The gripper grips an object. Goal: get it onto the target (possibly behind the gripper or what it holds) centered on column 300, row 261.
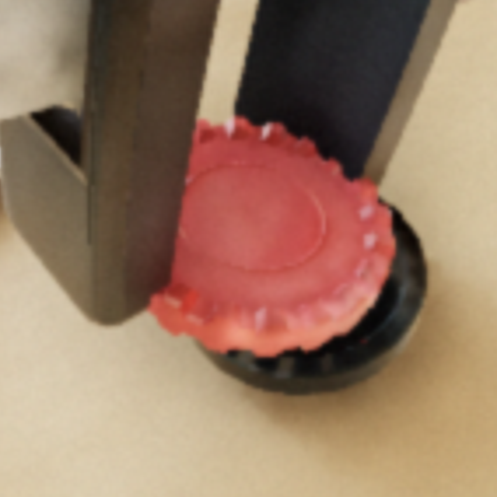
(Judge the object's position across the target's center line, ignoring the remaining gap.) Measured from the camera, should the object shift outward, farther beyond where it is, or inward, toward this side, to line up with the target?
Outward
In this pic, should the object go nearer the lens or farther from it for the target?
Farther
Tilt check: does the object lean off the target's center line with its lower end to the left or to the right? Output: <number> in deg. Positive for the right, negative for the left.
-12.9
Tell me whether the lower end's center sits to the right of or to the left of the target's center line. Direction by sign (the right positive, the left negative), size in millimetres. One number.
-6.3
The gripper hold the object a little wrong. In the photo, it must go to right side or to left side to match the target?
Right side
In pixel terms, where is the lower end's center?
(246, 238)
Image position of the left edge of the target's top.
(172, 268)
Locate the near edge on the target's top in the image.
(310, 376)
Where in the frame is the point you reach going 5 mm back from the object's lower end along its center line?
(253, 207)
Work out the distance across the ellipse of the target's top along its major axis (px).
256 px
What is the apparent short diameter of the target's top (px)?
204 px
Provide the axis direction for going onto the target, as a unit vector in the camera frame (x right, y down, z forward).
[0.00, 0.52, 0.85]
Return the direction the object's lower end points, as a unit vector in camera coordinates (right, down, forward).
[-0.22, 0.58, 0.79]
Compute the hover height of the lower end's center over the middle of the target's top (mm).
7.5 mm
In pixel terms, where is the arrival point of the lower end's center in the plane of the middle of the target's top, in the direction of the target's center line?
(250, 277)
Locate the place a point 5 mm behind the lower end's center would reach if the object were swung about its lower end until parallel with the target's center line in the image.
(242, 208)
